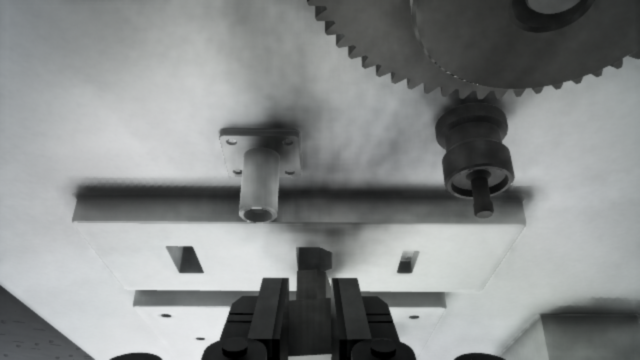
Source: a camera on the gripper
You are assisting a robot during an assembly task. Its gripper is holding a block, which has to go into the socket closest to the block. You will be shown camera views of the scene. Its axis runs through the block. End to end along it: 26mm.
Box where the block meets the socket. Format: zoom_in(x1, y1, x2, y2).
zoom_in(220, 200, 380, 360)
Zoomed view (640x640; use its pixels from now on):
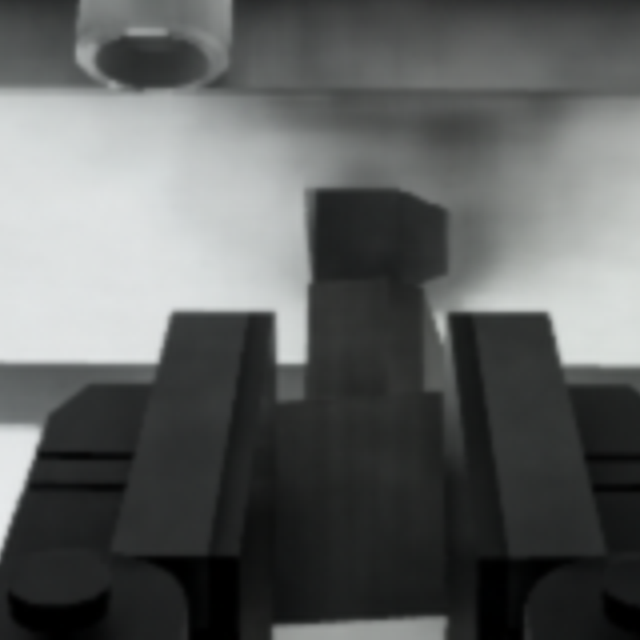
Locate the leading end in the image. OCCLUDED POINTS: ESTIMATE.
(383, 329)
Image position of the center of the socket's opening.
(379, 244)
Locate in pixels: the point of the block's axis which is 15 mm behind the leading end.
(381, 522)
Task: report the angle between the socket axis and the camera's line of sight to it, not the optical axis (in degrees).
67°
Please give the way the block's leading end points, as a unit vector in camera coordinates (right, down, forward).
[0.00, -0.81, 0.59]
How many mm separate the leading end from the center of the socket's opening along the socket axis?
3 mm
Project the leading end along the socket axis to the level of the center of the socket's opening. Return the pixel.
(383, 291)
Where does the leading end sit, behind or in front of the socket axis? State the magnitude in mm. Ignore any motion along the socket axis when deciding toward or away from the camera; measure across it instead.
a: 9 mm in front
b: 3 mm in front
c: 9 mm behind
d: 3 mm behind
c
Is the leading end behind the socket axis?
yes
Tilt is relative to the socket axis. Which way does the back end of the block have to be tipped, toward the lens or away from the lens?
Away from the lens
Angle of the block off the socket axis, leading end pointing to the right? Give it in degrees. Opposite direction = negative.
0
